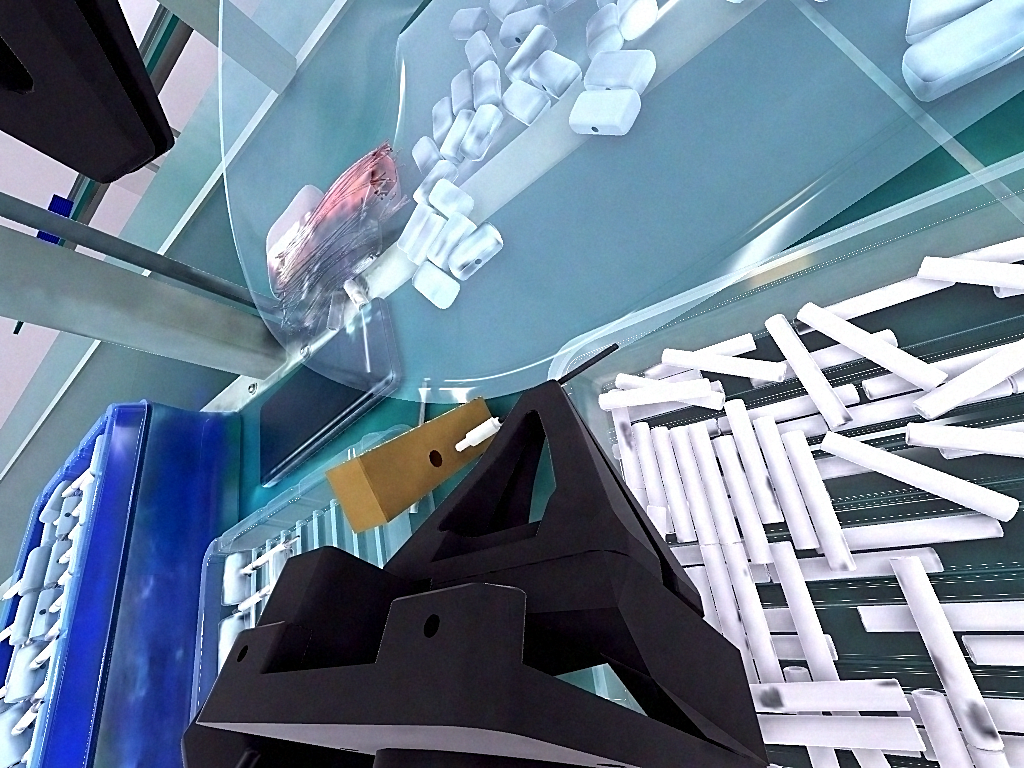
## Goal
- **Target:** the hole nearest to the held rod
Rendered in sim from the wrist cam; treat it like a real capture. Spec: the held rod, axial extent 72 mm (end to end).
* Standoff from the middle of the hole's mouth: 6.9 mm
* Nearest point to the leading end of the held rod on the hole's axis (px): (448, 453)
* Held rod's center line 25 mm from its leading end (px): (508, 415)
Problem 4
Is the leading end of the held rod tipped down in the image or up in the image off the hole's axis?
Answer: Down
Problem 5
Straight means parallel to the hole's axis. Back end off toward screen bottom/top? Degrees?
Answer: Toward screen top, 9°
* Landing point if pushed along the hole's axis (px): (444, 453)
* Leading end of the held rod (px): (457, 448)
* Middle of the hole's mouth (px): (435, 458)
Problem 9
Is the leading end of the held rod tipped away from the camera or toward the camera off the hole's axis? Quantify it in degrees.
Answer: Toward, 10°
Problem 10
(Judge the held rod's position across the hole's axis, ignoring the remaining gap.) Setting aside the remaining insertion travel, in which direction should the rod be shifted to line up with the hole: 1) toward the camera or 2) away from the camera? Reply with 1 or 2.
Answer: 1
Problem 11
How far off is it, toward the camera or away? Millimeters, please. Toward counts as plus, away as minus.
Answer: -5.9 mm
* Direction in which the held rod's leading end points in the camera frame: [-0.79, 0.53, 0.30]
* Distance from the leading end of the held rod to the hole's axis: 5.9 mm
